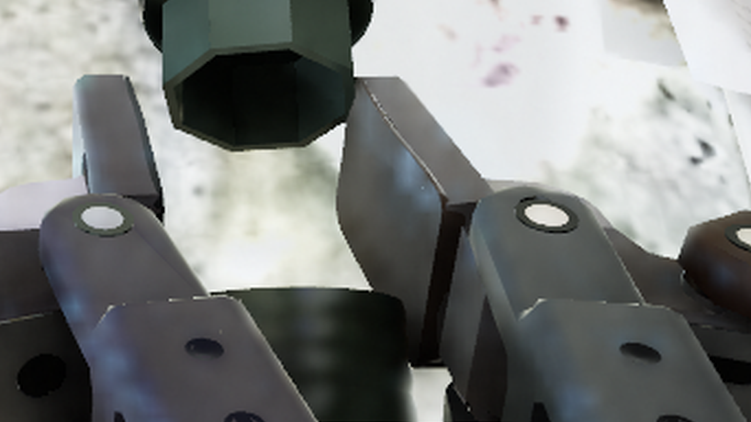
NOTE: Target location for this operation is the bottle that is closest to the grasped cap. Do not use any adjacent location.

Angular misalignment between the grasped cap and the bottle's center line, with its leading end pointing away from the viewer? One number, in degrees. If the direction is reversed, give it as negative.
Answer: -15.5
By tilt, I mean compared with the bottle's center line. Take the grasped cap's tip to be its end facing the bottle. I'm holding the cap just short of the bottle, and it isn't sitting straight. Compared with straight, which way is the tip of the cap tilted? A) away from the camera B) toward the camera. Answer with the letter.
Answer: B
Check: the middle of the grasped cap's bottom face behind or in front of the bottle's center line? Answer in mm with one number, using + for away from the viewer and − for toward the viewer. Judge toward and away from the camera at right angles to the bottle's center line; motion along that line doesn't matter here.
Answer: 0
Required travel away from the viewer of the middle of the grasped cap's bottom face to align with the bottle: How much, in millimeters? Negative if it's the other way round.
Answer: 0
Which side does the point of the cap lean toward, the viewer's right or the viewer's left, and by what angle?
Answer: The viewer's left, 2.1°
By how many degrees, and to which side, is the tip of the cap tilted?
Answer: 2.1° to the left
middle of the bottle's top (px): (259, 100)
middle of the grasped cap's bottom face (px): (266, 312)
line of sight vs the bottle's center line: 55.6°
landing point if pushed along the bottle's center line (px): (258, 101)
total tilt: 15.6°
